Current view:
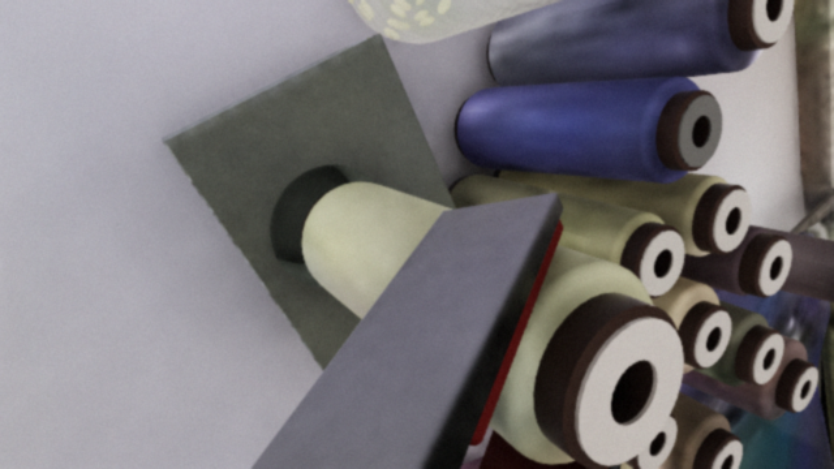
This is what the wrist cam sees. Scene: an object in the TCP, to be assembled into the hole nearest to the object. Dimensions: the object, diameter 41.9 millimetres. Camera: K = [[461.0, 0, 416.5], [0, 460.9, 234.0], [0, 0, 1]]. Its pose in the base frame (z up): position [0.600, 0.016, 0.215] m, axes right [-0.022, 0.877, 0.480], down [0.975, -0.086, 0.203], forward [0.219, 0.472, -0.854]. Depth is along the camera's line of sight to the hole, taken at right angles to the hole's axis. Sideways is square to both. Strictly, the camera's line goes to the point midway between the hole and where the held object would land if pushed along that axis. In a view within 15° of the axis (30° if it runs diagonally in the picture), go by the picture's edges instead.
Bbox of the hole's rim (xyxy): [270, 164, 390, 287]
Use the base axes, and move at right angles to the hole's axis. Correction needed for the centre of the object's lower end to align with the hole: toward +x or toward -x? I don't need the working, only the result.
-x
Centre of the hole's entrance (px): (334,227)
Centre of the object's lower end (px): (352,236)
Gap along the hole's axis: 0.0054 m
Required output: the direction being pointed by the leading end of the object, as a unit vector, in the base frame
[0.02, 0.01, -1.00]
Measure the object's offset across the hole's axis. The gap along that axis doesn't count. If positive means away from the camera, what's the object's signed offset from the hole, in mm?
+5.7 mm
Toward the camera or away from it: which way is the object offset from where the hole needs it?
Away
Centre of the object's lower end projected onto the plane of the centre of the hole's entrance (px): (347,233)
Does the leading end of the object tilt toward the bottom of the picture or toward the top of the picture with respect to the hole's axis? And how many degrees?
Down, 1 degree
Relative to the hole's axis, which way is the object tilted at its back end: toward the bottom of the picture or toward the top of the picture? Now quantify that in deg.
Up, 1 degree
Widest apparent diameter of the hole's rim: 126 px
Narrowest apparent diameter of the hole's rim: 117 px
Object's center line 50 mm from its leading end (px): (415,269)
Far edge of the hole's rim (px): (382,255)
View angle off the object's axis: 23 degrees
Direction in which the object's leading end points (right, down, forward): [-0.47, -0.19, 0.86]
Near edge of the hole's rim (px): (279,196)
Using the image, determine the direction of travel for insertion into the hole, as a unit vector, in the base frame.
[0.00, 0.00, -1.00]
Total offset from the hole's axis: 0.0058 m
